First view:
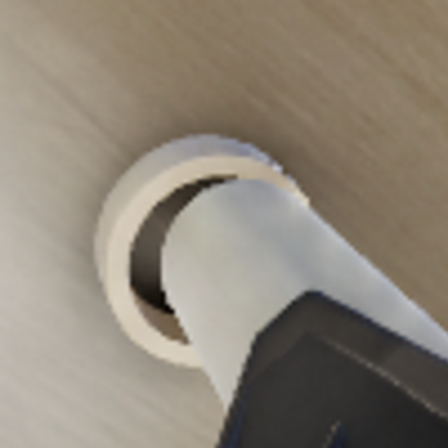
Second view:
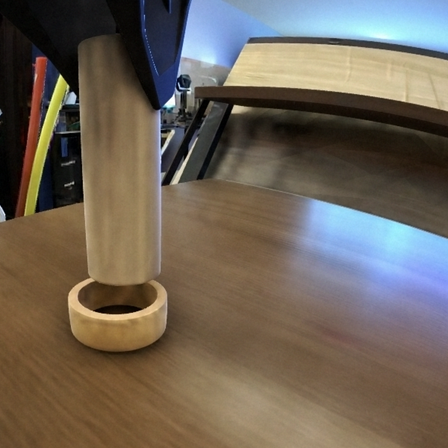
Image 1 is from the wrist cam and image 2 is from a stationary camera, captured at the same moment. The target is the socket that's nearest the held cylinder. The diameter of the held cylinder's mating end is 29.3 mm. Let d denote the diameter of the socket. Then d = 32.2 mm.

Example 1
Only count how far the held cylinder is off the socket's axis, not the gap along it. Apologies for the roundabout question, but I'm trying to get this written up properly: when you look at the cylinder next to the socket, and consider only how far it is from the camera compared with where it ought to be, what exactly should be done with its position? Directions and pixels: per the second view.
Move it closer to the camera
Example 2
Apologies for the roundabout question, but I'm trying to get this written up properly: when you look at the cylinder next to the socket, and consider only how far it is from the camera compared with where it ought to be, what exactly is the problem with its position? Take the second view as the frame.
It's too far from the camera
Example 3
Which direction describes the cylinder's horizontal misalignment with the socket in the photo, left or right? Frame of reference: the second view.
Right
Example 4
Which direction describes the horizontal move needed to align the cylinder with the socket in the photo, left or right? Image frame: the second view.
Left
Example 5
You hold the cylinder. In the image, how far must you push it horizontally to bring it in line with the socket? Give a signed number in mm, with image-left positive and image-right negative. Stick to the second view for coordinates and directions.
+3.1 mm
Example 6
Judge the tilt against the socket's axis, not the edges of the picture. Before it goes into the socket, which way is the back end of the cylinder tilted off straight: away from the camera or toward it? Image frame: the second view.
The back end is tilted 3° away from the camera.
